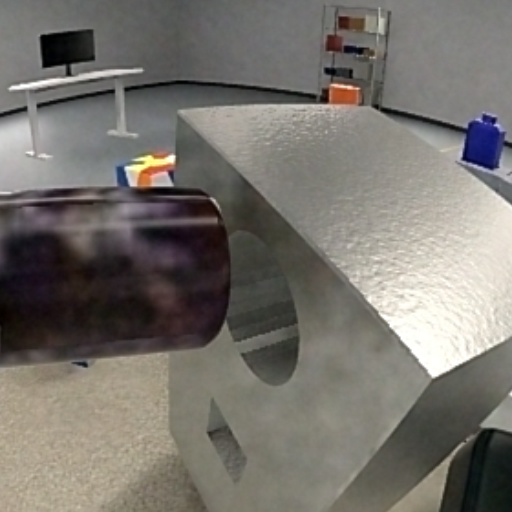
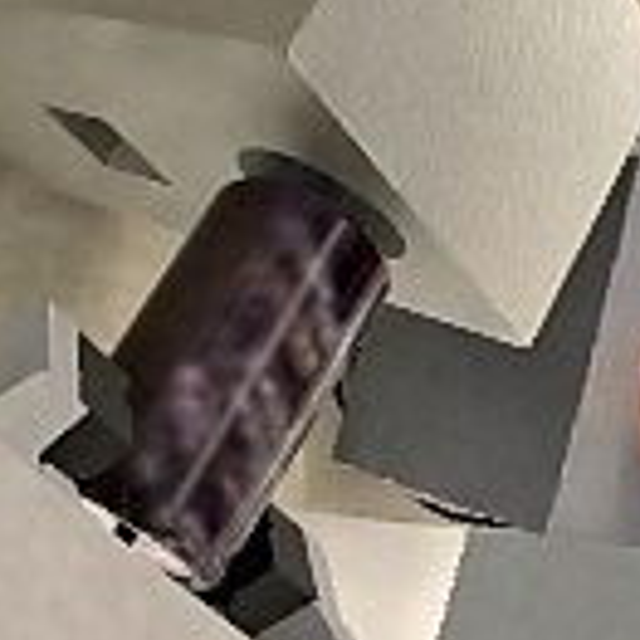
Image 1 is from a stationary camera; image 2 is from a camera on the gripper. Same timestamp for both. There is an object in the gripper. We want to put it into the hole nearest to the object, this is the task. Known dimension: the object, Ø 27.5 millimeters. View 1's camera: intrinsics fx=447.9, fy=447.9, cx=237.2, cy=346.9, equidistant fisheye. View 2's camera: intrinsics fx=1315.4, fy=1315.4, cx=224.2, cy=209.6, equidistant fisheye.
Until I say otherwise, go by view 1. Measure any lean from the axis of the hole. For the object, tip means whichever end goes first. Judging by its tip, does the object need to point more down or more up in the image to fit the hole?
up
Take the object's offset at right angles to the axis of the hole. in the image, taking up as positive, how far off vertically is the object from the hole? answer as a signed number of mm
+9.4 mm
